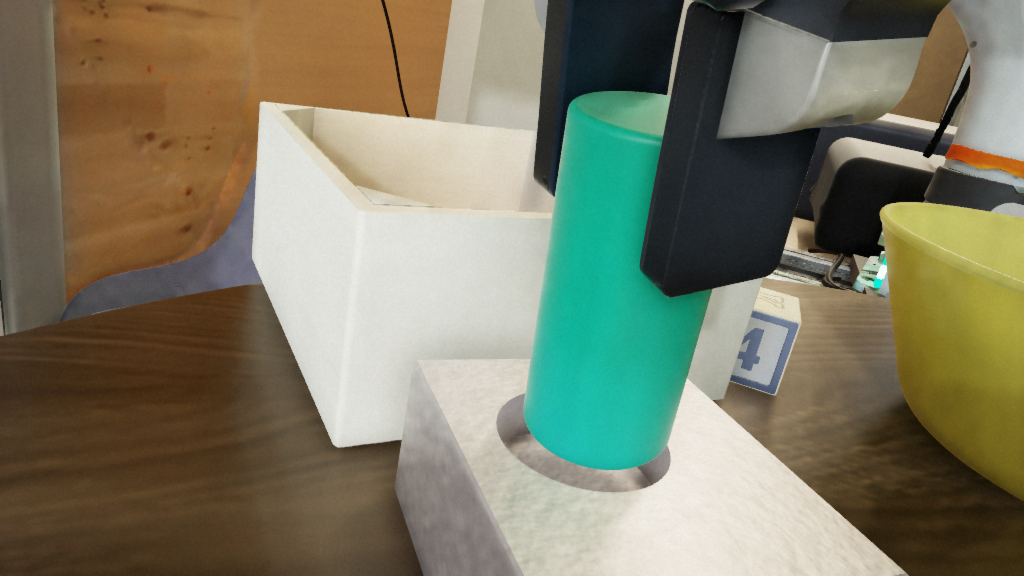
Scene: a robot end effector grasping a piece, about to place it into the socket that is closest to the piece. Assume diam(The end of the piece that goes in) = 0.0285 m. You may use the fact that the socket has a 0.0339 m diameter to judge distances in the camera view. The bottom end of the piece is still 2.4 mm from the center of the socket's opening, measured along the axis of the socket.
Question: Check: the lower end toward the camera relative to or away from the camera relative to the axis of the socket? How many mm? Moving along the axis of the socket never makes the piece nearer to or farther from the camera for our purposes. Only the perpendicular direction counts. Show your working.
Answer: Lower end at [595, 420], socket at [583, 435]
Gap along the axis ≈ 2.4 mm
Pushed straight in, it lands at [592, 431]
Its miss has a component of 6.5 px away from the camera
Scale that way ≈ 2.66 px/mm
Offset = 6.5 / 2.66 = 2.4 mm
So: away, 2.4 mm

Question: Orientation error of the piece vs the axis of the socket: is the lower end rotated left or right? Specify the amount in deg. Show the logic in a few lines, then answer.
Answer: Lower end at [595, 420]
50 mm back along its center line: [646, 174]
If it were straight, that would be at [661, 167]
The difference has a component of 13.0 px left
At about 6.18 px/mm, that's 13.0 / 6.18 = 2.1 mm
Its rear end leans asin(2.1 / 50) = 2° that way, so its lower end points right
So: right, 2 deg

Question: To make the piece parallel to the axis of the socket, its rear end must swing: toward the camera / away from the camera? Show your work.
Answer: If it were straight, the piece would be seen about 61° from end-on
It's seen about 52° from end-on
Its rear end leans 61 - 52 = 9° toward the camera, so its lower end points away from the camera
So: away
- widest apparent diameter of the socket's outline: 179 px
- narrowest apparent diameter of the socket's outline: 93 px
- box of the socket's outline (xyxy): [496, 389, 670, 492]
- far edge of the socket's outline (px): [594, 395]
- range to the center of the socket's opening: 13.8 cm
